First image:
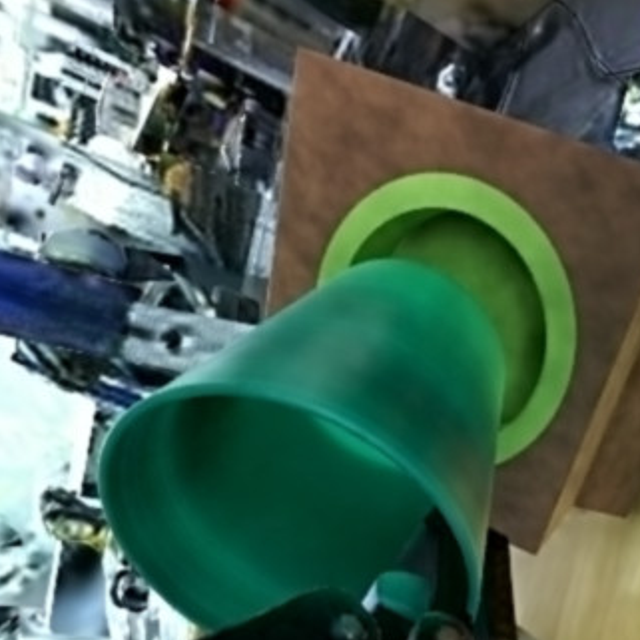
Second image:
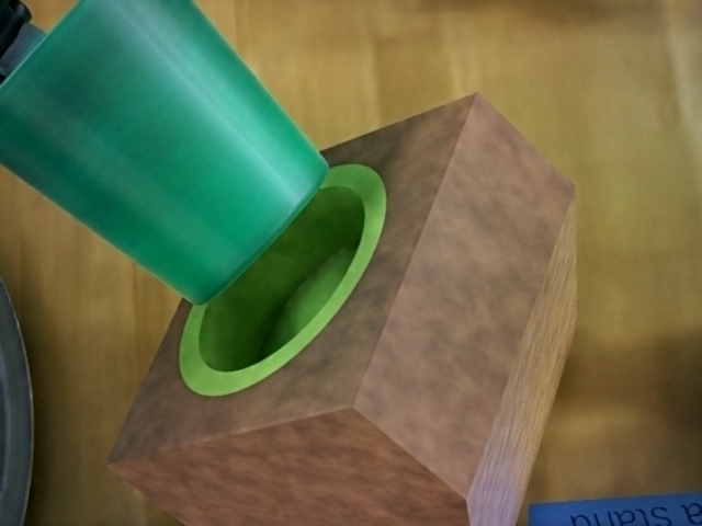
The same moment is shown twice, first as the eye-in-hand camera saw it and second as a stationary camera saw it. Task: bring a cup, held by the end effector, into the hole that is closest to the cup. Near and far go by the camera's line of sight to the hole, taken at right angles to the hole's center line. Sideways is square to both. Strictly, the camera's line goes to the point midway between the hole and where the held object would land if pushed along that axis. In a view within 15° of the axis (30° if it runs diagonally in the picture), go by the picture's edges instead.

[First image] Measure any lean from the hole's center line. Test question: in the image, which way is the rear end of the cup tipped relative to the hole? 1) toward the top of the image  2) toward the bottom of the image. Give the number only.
2

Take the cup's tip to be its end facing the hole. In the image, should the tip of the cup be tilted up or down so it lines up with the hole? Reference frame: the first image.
down

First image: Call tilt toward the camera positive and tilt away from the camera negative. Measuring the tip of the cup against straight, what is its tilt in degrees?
-3°

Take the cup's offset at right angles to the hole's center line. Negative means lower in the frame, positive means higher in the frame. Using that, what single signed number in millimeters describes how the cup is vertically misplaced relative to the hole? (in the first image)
-3 mm

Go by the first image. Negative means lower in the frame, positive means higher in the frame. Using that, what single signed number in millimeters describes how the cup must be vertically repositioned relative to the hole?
+3 mm

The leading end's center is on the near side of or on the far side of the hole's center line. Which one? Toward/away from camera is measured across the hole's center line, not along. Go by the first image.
Far side

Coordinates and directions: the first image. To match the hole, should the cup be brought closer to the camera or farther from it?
Closer
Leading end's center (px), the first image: [407, 358]
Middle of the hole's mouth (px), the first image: [435, 335]
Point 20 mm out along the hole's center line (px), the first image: [403, 346]
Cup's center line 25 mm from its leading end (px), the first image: [380, 404]
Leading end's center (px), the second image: [265, 238]
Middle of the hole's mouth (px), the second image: [280, 277]
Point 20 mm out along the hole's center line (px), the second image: [231, 236]
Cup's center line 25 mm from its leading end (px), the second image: [202, 178]
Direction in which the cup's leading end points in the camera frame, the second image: [0.72, 0.68, 0.13]
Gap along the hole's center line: 11 mm
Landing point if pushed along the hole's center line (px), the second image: [291, 260]
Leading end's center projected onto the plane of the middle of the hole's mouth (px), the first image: [425, 352]

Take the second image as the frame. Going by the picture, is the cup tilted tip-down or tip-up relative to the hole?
tip-down
